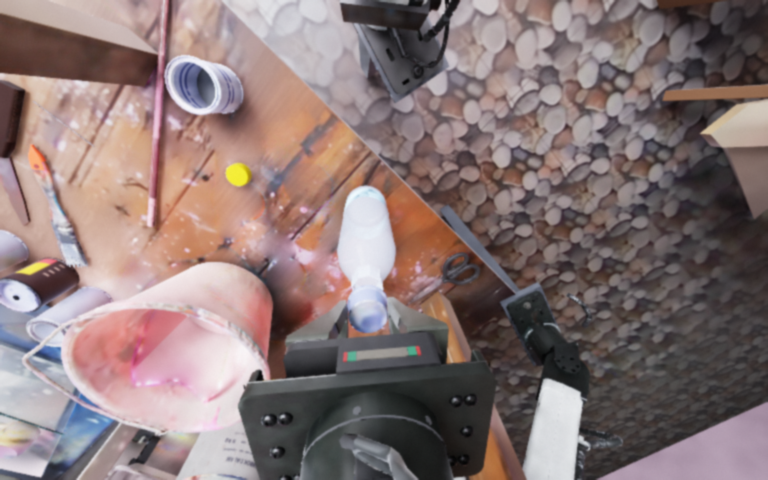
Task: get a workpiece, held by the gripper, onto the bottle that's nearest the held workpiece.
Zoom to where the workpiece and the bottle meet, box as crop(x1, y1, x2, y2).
crop(310, 250, 410, 350)
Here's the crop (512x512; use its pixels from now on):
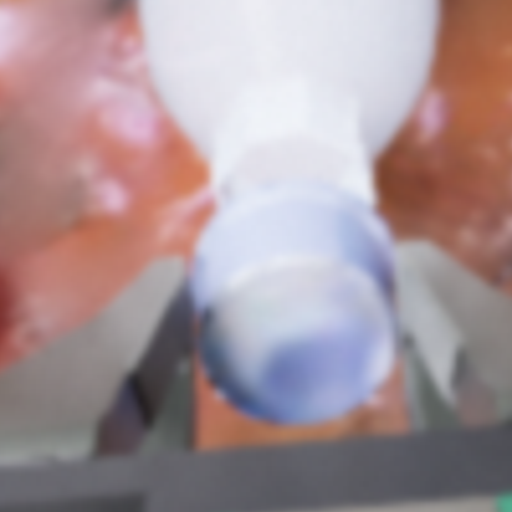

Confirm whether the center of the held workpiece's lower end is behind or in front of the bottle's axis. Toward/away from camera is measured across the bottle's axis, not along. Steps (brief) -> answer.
Leading end at (295, 270), bottle at (293, 194)
Gap along the axis ≈ 12.4 mm
Pushed straight on, it lands at (294, 222)
Its miss has a component of 27.8 px away from the viewer
Scale that way ≈ 4.87 px/mm
Offset = 27.8 / 4.87 = 5.7 mm
So: behind

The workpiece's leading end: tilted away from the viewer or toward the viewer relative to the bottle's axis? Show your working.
If it were straight, the workpiece would be seen about 39° from end-on
It's seen about 33° from end-on
Its rear end leans 39 - 33 = 6° toward the viewer, so its leading end points away from the viewer
So: away
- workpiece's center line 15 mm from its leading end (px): (298, 325)
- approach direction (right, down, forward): [-0.06, -0.44, 0.90]
